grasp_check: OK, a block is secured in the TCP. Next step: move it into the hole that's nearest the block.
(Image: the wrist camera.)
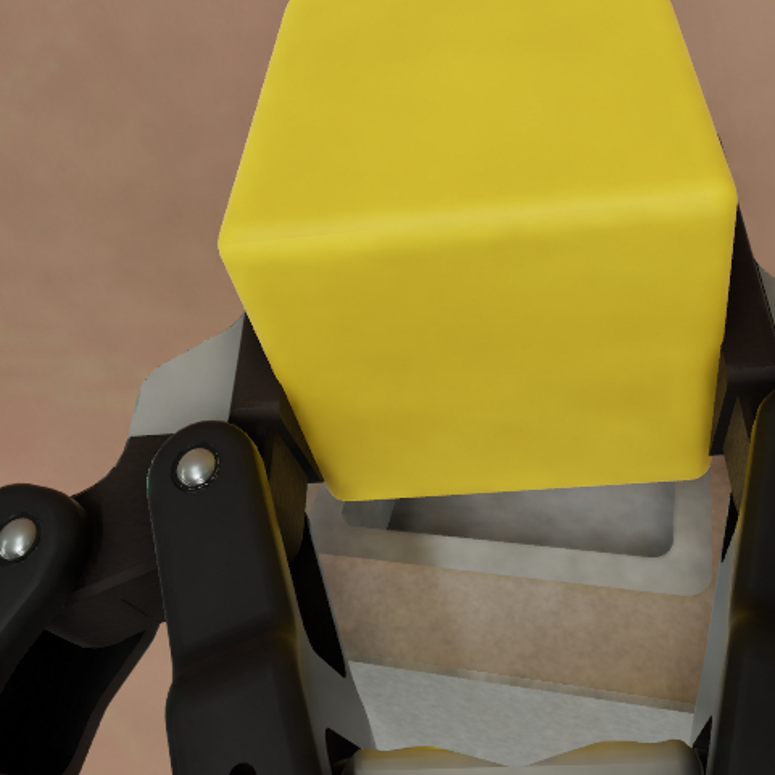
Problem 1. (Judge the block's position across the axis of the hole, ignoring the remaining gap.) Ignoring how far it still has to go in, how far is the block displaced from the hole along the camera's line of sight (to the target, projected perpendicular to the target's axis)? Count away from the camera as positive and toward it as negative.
-8.8 mm
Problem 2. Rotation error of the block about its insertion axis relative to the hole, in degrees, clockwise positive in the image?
-11
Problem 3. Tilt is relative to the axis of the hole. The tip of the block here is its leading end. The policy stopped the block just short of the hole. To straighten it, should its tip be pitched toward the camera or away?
Its tip should be pitched toward the camera.
